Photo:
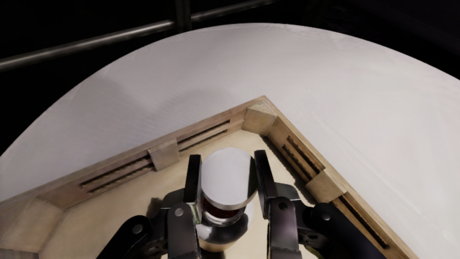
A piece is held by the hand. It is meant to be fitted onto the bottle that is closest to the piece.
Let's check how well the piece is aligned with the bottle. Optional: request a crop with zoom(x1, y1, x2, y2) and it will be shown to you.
zoom(170, 150, 270, 250)
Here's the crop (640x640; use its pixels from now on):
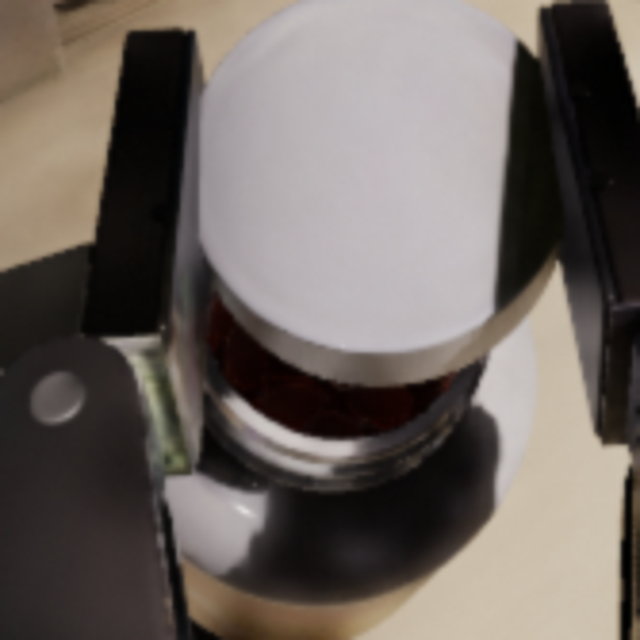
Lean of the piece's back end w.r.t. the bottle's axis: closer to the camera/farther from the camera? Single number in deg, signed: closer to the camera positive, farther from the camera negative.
2
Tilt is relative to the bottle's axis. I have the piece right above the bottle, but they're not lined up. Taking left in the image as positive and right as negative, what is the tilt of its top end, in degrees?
8°
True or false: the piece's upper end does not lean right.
true
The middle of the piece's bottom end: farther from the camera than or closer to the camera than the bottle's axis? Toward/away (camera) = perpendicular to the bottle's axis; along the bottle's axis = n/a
Farther
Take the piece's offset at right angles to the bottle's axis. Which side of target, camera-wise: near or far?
Far.
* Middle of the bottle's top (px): (340, 292)
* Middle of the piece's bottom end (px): (381, 193)
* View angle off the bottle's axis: 18°
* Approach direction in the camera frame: [-0.11, 0.58, 0.81]
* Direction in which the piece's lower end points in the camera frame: [0.03, 0.58, 0.81]
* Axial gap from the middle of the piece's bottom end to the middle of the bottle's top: 12 mm
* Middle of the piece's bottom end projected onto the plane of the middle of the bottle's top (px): (369, 233)
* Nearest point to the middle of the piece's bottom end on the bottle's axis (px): (350, 255)
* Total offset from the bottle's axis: 8 mm
